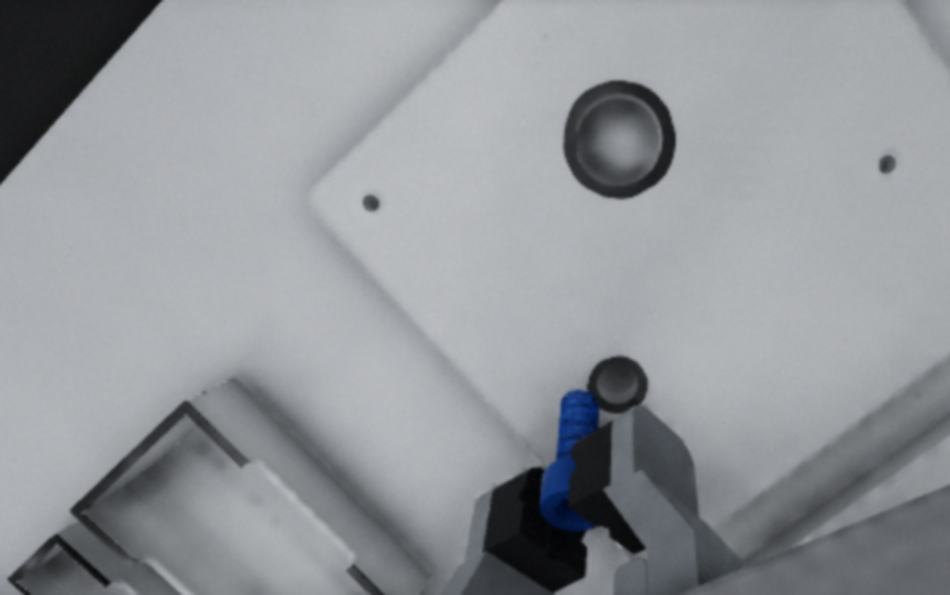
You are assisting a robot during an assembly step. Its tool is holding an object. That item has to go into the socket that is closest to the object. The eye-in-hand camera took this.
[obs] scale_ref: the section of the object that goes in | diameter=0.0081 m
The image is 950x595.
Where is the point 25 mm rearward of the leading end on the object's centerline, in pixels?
[574, 497]
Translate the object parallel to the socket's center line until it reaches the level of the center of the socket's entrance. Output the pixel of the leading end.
[580, 398]
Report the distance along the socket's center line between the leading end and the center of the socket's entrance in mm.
Hard to tell from nearly end-on: probably 0 to 13 mm. A side view would help.
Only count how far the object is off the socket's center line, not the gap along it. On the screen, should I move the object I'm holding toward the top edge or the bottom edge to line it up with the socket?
top
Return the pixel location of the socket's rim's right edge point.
[638, 385]
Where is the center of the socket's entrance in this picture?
[617, 385]
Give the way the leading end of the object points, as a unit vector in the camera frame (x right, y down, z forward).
[0.04, -0.69, 0.72]
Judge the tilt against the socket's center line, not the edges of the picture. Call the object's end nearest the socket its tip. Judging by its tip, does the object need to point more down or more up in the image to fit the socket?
down
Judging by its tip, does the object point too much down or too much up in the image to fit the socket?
up
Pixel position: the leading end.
[580, 403]
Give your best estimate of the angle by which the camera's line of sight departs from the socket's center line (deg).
14°
